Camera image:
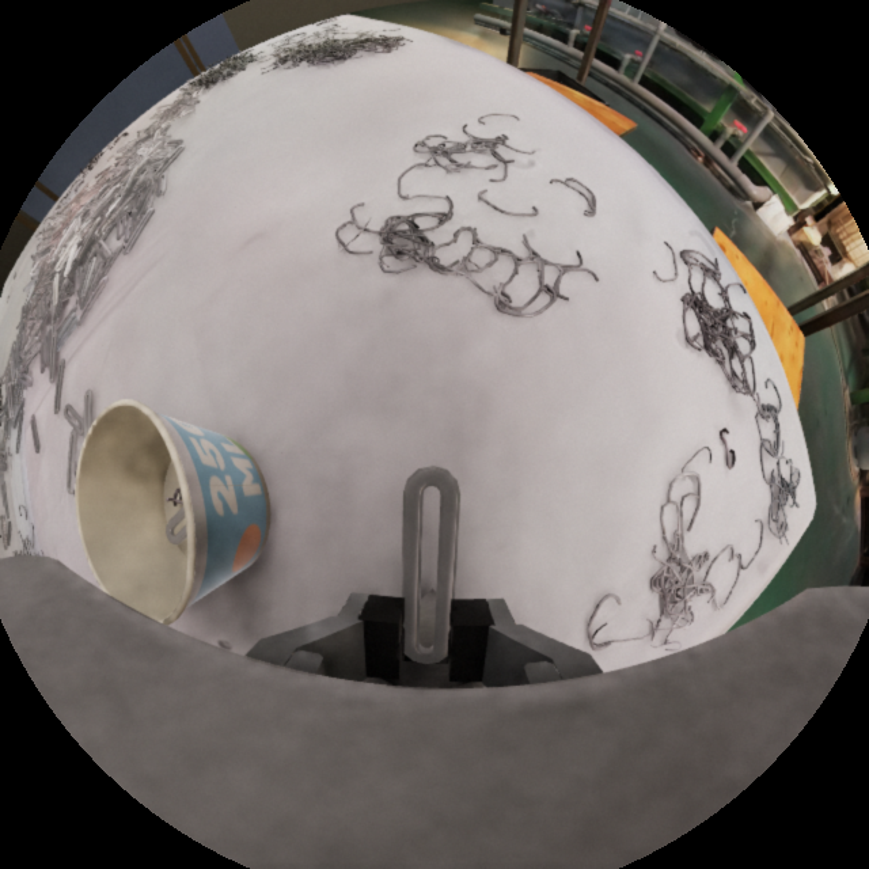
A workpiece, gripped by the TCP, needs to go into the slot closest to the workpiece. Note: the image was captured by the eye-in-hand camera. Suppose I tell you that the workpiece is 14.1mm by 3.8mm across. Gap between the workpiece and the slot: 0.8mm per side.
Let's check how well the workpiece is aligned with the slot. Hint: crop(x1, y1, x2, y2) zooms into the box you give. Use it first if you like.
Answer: crop(310, 500, 520, 710)
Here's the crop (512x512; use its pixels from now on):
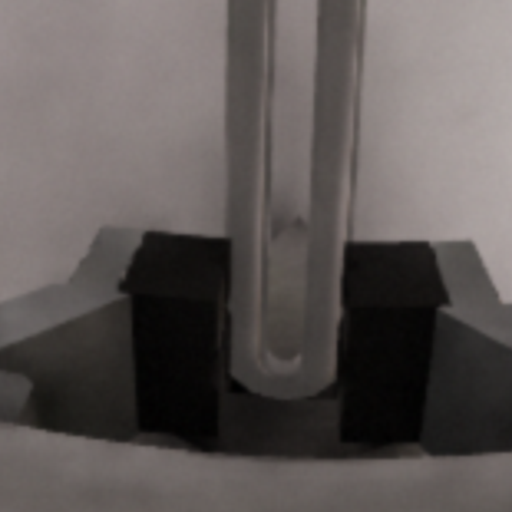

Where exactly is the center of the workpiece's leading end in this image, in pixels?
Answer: [282, 394]

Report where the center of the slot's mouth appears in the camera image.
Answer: [281, 385]

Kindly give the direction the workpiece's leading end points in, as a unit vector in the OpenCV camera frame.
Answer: [-0.04, 1.00, 0.01]

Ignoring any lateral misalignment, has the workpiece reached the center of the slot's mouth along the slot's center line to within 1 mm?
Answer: yes

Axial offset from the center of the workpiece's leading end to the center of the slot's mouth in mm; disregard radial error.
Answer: 0.4 mm

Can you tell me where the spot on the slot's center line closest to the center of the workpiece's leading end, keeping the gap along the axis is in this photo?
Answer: [281, 383]

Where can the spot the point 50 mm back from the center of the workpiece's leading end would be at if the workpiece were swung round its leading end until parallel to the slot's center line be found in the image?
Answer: [300, 5]

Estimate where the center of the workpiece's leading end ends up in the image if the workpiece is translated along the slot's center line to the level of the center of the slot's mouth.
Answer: [282, 397]

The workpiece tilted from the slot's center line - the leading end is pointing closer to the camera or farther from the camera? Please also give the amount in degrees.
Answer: farther, 6°

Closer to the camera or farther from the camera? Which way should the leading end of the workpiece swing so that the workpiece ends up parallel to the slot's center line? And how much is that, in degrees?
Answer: closer, 6°

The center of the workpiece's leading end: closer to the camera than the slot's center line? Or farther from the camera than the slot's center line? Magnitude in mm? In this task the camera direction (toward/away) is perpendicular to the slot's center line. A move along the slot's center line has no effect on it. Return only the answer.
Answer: closer, 2.7 mm

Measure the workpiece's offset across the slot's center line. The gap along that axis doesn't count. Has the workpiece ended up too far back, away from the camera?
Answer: No

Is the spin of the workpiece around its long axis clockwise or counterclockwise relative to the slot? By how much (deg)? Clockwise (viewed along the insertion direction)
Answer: 0°

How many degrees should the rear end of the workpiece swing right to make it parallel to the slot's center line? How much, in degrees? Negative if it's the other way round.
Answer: 0

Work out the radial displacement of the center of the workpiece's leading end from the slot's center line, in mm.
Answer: 2.7 mm
